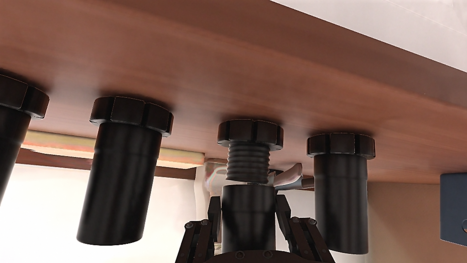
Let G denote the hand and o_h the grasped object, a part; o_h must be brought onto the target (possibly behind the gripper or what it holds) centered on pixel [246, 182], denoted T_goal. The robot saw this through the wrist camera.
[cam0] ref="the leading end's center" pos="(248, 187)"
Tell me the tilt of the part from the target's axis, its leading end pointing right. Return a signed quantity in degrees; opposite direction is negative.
-4.4
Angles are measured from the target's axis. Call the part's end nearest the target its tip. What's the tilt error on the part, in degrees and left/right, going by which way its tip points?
4.4° left
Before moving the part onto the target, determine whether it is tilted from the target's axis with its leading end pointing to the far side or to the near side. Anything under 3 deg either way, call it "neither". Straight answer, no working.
Far side
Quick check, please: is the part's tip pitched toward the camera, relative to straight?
No
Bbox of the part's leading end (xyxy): [222, 184, 274, 189]
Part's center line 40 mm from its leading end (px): (248, 240)
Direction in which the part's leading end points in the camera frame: [0.02, -0.94, 0.33]
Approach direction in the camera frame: [0.09, -0.97, 0.23]
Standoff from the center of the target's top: 3.8 mm
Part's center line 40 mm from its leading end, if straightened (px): (244, 239)
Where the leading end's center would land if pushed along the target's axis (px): (248, 182)
